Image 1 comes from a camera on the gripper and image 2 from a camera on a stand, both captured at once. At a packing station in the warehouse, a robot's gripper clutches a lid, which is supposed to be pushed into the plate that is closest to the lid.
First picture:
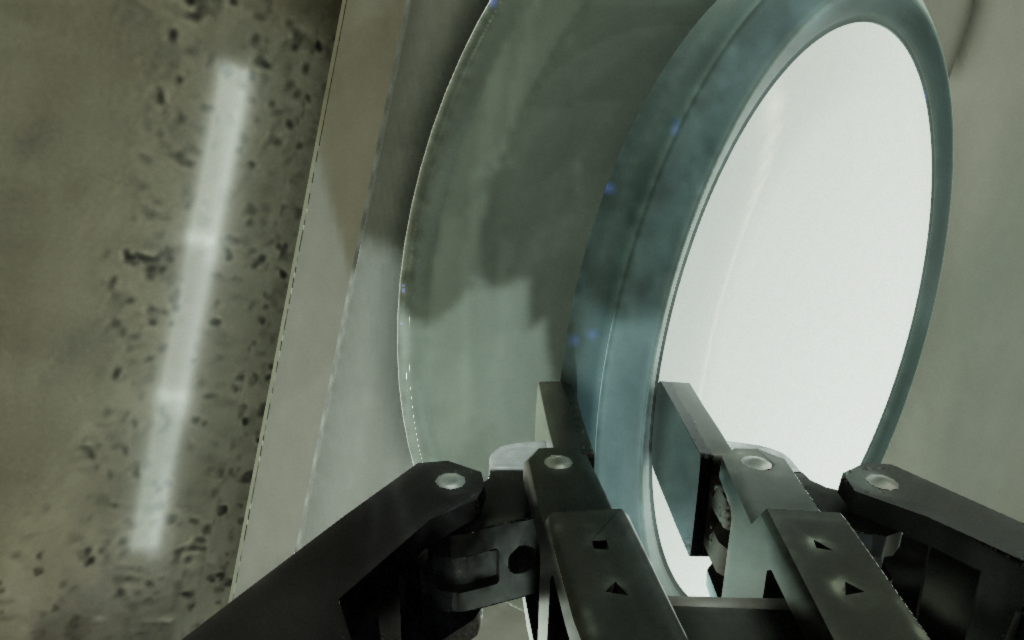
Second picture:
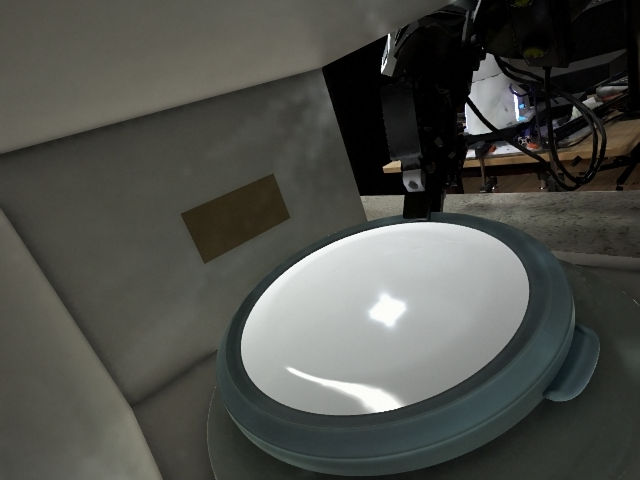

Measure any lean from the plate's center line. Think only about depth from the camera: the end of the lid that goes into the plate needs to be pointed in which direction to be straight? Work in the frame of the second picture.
Toward the camera
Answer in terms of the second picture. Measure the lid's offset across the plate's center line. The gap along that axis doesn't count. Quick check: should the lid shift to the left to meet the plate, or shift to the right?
It should shift to the right.
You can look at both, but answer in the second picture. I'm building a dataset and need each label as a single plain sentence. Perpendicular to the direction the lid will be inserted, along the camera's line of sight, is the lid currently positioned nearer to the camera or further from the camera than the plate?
It is positioned further from the camera.
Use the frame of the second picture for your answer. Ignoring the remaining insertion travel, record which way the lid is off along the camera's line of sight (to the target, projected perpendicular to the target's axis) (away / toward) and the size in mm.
Away, 6 mm
